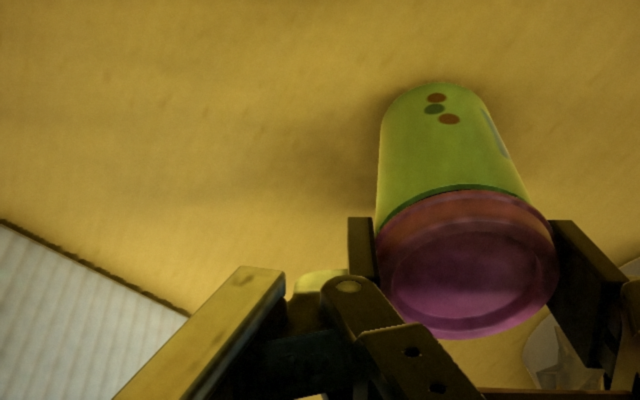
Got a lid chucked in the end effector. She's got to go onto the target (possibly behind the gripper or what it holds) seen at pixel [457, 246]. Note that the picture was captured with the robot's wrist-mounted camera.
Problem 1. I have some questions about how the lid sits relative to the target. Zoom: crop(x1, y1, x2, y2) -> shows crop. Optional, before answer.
crop(270, 50, 620, 400)
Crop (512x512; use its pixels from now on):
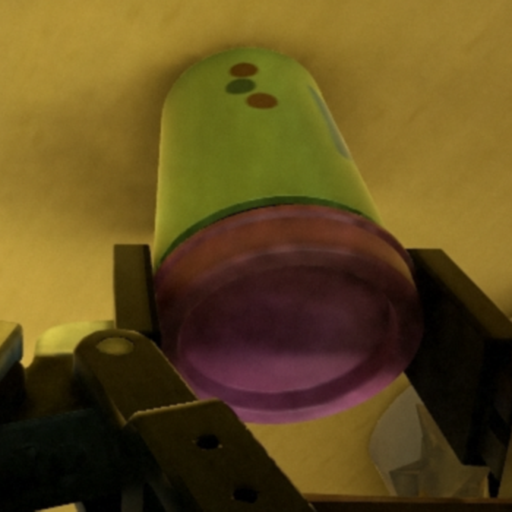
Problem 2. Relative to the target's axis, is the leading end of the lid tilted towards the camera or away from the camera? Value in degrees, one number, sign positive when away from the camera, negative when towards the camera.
+1
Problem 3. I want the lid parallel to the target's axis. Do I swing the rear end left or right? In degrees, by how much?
1° left
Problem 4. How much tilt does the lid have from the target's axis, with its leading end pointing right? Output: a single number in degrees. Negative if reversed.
-1
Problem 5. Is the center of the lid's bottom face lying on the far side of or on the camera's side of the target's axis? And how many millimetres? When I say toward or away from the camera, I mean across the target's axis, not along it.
1.8 mm to the far side
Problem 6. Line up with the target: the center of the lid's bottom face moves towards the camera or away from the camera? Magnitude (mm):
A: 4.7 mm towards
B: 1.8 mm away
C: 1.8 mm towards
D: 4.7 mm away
C
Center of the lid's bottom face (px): [278, 306]
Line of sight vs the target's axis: 47°
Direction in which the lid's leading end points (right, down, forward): [0.02, -0.65, 0.76]
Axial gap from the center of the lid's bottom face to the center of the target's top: 2.9 mm
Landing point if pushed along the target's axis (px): [275, 294]
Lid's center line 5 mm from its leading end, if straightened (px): [282, 327]
